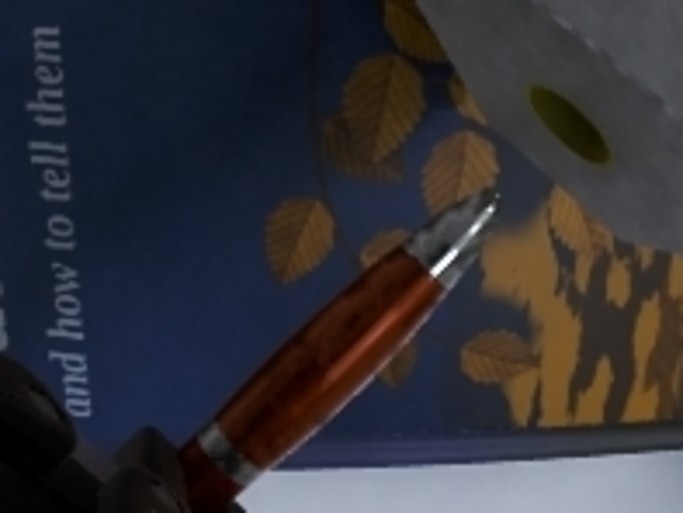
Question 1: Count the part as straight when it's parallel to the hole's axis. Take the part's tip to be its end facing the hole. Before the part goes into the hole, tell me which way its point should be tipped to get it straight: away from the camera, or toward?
Away
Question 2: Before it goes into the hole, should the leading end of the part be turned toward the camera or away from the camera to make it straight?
away
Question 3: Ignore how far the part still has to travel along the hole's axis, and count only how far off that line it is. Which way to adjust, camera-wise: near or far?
Near.
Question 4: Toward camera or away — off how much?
5.4 mm away from the camera.
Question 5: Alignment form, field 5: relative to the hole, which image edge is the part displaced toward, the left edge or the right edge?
Left edge
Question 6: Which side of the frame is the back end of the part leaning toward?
Left
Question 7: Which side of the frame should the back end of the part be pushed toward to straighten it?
Right
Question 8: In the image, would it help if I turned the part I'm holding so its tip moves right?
No
